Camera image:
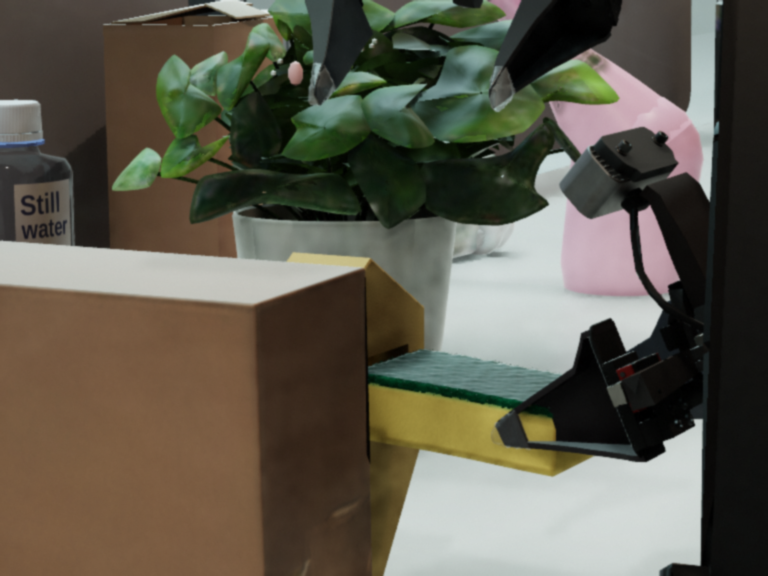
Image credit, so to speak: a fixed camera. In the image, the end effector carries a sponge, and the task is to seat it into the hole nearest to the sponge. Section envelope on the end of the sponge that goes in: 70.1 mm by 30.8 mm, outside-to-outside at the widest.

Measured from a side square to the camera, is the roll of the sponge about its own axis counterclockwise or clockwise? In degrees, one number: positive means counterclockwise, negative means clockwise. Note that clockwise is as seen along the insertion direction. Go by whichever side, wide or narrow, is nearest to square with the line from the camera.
14.6
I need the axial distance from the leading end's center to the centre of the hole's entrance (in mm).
3.7
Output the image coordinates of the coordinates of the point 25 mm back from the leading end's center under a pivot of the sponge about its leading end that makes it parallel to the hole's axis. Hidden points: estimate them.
(432, 394)
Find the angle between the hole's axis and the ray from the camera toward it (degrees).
62.1
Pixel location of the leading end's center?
(383, 389)
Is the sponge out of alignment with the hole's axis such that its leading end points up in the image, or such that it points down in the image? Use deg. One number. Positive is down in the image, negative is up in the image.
-4.2
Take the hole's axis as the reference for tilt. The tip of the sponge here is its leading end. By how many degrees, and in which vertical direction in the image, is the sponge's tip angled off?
4.2° up
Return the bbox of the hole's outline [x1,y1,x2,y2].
[334, 343, 408, 439]
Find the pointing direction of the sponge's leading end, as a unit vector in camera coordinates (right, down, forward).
[-0.88, -0.14, 0.45]
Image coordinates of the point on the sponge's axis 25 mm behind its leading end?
(432, 398)
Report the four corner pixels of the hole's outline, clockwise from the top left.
(334, 369), (408, 343), (408, 409), (334, 439)
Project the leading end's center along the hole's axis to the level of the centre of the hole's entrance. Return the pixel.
(376, 388)
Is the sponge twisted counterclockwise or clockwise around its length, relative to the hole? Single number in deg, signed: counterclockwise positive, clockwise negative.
-0.8
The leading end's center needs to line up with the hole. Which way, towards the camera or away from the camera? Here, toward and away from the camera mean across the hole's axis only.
Towards
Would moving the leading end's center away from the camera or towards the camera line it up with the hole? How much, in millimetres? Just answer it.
3.8 mm towards
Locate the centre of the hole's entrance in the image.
(372, 390)
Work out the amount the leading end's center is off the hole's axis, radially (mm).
3.9
